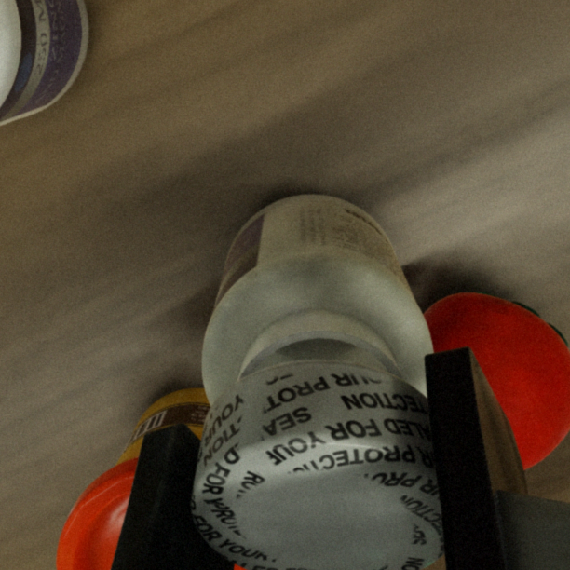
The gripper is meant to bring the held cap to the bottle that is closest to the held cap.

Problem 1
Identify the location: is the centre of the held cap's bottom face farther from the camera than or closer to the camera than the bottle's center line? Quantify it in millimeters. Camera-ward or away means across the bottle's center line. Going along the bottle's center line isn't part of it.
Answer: Closer, 2.0 mm
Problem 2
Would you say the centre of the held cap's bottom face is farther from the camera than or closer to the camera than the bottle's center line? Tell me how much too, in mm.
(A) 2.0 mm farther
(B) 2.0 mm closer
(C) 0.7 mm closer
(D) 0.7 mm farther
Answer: B
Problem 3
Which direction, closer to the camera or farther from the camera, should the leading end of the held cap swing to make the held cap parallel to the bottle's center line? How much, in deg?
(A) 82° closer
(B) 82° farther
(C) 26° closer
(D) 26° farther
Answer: D
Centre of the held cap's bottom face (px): (322, 432)
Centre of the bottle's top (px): (321, 415)
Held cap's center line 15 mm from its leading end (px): (322, 516)
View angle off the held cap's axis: 53°
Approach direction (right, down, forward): [0.03, -0.23, 0.97]
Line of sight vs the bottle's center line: 26°
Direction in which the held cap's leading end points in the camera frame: [0.05, -0.63, 0.77]
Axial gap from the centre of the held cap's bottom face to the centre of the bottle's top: 10.0 mm
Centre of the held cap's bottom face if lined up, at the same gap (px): (322, 443)
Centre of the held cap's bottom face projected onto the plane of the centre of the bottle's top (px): (320, 405)
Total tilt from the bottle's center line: 26°
